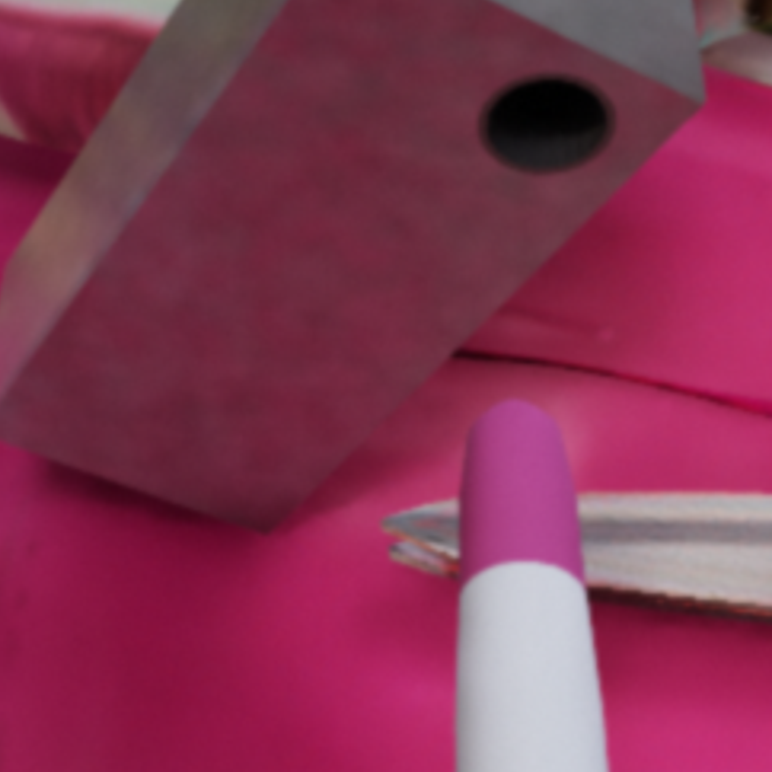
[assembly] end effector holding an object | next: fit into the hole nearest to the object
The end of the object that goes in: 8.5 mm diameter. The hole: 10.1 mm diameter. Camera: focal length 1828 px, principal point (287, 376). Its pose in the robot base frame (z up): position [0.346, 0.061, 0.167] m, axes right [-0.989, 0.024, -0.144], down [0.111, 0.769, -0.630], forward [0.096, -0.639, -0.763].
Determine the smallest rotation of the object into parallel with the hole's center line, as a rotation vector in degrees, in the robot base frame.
[-7, 0, -1]

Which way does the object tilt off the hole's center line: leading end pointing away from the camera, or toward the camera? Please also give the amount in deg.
7° away

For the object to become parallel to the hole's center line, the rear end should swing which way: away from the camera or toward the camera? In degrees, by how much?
7° away

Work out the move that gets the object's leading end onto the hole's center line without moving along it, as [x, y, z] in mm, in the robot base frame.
[-3.6, 0.3, -1.9]

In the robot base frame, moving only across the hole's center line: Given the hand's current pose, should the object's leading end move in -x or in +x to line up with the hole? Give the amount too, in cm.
0.4 cm -x

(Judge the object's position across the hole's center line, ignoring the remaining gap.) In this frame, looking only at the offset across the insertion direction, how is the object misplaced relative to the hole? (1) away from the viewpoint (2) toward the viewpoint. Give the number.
2

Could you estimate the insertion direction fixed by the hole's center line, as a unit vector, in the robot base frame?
[-0.08, -1.00, 0.00]

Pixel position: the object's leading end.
(513, 419)

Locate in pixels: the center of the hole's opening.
(546, 125)

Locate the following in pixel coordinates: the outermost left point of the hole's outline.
(486, 128)

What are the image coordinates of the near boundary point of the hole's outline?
(545, 79)

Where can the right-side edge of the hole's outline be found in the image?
(607, 121)

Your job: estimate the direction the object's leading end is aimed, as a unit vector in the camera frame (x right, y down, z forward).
[0.05, -0.70, 0.72]

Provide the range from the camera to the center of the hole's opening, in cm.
15.7 cm

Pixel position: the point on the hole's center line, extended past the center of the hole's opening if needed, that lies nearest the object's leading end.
(563, 432)

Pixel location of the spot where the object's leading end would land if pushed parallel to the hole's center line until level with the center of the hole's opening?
(502, 111)
